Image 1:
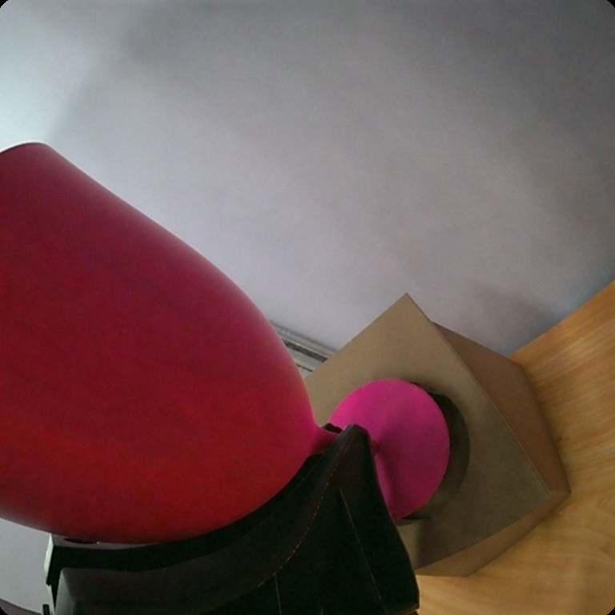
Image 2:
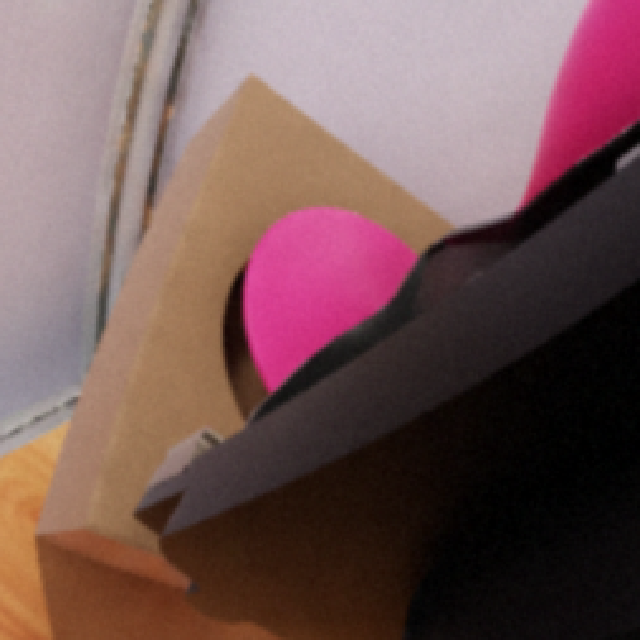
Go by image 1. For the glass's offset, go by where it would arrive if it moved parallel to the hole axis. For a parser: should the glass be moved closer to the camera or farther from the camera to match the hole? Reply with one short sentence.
It should be moved closer to the camera.

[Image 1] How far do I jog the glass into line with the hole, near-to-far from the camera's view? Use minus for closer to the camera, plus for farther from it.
-5 mm

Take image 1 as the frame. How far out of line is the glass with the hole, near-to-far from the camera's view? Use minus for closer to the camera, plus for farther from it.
+5 mm
